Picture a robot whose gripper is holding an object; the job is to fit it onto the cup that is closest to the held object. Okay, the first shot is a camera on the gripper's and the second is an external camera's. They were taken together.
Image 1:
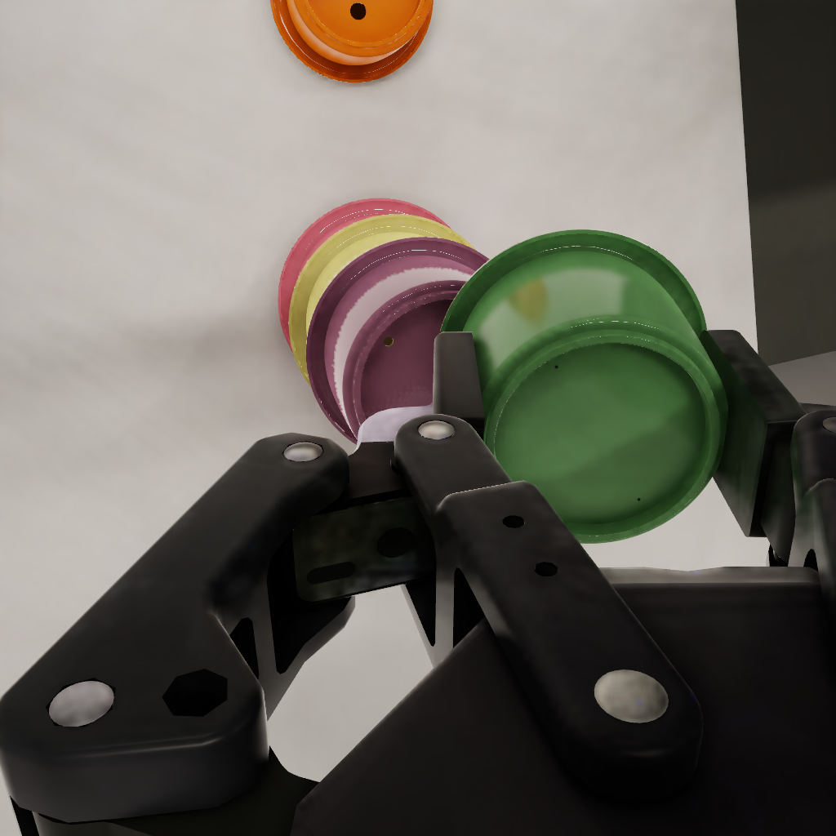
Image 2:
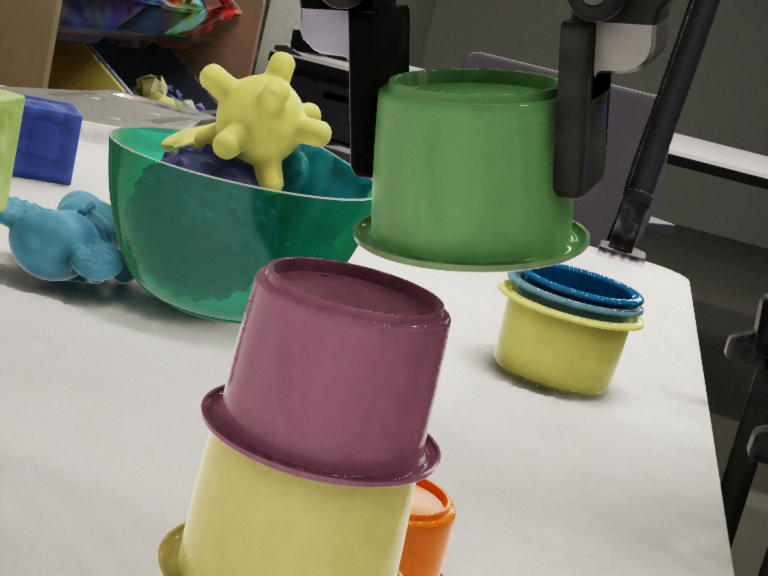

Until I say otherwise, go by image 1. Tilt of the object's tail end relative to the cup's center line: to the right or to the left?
Left

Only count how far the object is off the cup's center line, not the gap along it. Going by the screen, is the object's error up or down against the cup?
The error is up on the screen.

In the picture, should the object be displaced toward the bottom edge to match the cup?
Yes

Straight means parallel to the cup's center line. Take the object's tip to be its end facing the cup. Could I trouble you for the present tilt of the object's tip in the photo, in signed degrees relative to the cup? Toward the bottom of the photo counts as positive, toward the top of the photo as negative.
-9°
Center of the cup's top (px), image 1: (450, 389)
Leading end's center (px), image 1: (569, 359)
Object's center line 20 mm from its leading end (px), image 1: (585, 401)
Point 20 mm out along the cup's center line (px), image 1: (470, 414)
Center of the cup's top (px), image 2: (356, 284)
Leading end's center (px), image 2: (470, 239)
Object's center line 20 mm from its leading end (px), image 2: (473, 154)
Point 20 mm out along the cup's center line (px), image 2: (376, 202)
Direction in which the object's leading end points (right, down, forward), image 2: [-0.01, 0.95, 0.32]
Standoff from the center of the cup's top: 17 mm
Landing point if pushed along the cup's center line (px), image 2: (453, 306)
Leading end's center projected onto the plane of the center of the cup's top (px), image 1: (544, 343)
